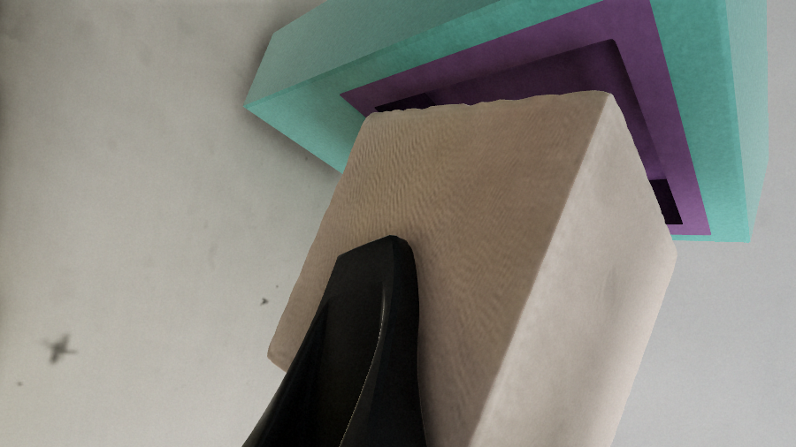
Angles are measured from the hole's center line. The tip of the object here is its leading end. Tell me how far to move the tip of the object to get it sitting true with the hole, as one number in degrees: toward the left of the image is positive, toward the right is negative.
4°

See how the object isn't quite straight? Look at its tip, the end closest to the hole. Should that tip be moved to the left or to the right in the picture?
Left

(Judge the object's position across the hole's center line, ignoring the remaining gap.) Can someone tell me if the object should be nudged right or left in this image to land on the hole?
It should be nudged left.

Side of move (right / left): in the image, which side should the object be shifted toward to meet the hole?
Left

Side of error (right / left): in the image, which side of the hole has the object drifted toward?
Right

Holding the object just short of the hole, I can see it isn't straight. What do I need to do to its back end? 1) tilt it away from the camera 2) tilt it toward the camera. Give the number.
2

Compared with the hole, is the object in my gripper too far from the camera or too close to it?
It's too close to the camera.

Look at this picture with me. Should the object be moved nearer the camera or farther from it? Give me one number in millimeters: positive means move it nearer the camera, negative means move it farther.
-5.9 mm

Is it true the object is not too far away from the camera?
Yes
